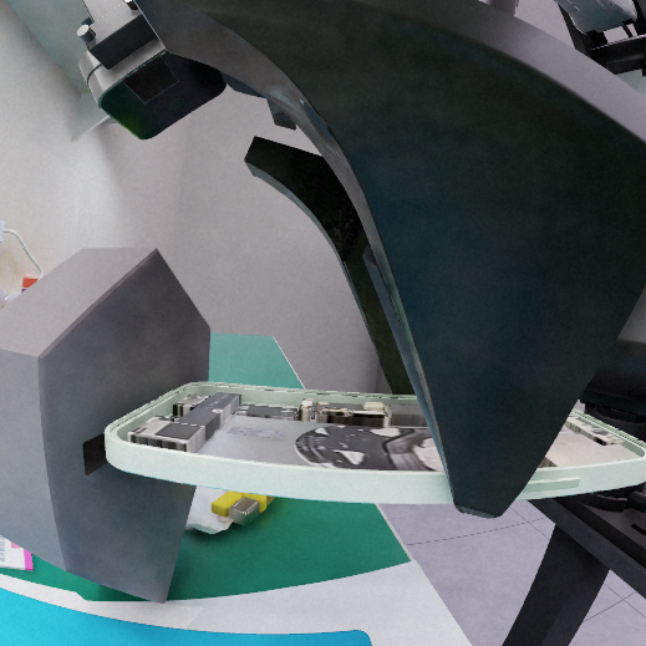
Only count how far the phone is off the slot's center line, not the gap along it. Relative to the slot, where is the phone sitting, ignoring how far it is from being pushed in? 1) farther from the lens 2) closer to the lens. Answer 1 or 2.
2
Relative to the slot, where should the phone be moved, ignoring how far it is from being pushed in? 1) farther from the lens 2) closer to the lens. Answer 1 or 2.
1
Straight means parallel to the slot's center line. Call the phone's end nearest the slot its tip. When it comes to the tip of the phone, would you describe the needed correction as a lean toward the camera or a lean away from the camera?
Away
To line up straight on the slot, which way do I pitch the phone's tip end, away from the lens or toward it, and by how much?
Away from the lens, 4°
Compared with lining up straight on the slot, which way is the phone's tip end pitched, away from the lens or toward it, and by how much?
Toward the lens, 4°
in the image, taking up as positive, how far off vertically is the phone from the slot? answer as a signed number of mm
+3.4 mm
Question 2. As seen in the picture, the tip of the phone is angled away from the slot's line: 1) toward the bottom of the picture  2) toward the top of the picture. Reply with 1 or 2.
1
